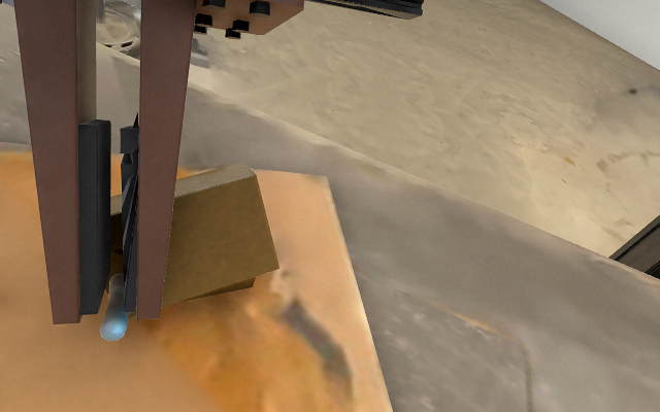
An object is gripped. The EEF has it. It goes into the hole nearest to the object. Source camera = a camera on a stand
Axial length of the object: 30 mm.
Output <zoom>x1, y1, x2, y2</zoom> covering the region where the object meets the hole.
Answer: <zoom>40, 220, 180, 360</zoom>
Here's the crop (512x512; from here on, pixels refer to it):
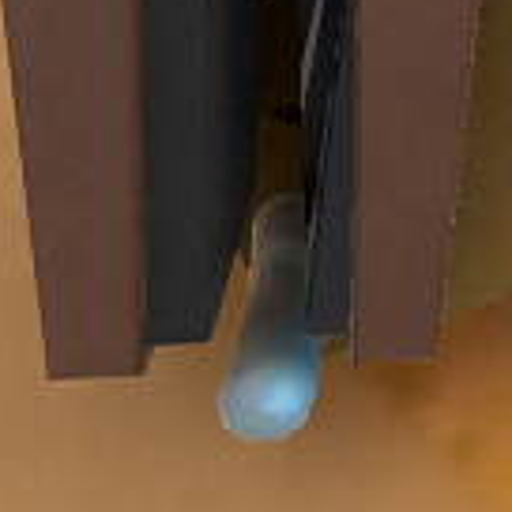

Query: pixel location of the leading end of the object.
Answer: [292, 218]

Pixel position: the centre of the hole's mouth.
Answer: [295, 143]

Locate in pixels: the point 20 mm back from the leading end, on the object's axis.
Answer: [275, 334]

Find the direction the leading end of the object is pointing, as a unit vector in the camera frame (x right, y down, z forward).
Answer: [-0.37, -0.19, 0.91]

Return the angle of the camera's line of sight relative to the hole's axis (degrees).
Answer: 21.7°

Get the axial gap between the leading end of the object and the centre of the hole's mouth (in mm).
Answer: 1.1 mm

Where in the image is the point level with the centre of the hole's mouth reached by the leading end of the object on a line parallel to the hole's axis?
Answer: [293, 212]

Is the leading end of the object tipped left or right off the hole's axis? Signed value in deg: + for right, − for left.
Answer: -0.5

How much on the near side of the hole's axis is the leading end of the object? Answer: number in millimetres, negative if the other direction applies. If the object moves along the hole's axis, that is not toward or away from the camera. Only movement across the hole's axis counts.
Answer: -5.1

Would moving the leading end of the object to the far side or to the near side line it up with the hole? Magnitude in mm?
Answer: near side, 5.1 mm

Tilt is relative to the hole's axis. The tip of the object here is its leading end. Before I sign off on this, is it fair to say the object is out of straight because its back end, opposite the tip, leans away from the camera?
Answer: No

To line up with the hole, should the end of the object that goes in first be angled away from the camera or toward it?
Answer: toward
